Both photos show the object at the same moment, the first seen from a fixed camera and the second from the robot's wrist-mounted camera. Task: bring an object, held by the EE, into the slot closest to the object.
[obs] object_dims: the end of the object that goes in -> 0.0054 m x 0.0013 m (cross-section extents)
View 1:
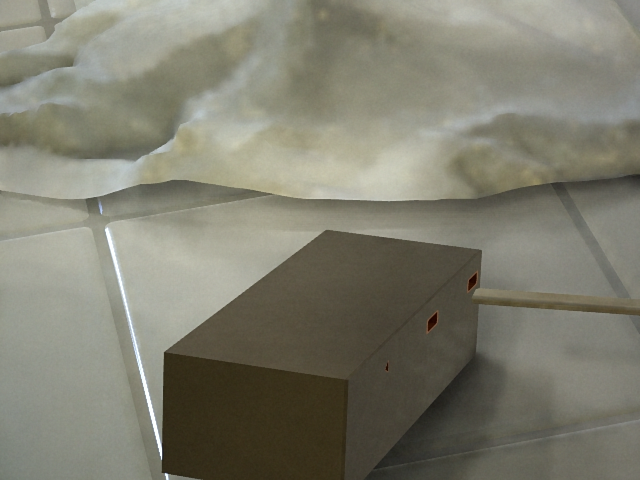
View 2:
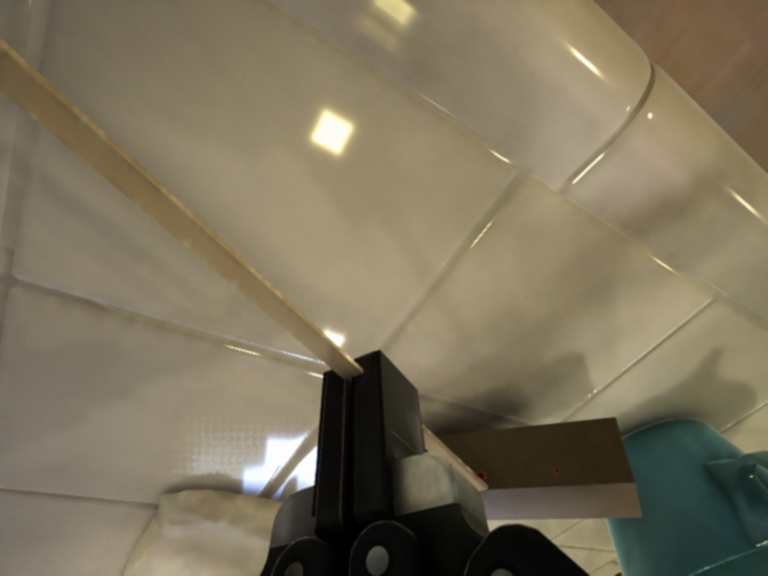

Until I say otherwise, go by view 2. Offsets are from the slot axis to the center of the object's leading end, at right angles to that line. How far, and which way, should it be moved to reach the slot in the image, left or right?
3.8 mm left
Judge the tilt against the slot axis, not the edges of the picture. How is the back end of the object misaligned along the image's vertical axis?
Tilted down
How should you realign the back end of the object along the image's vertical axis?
Tilt it up
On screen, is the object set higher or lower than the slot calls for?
lower
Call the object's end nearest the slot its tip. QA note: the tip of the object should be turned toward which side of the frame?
Left
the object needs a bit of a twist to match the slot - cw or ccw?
cw
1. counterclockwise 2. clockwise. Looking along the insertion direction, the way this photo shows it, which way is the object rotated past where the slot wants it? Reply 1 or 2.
1
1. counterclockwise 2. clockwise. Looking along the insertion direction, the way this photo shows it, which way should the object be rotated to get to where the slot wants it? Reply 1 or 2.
2
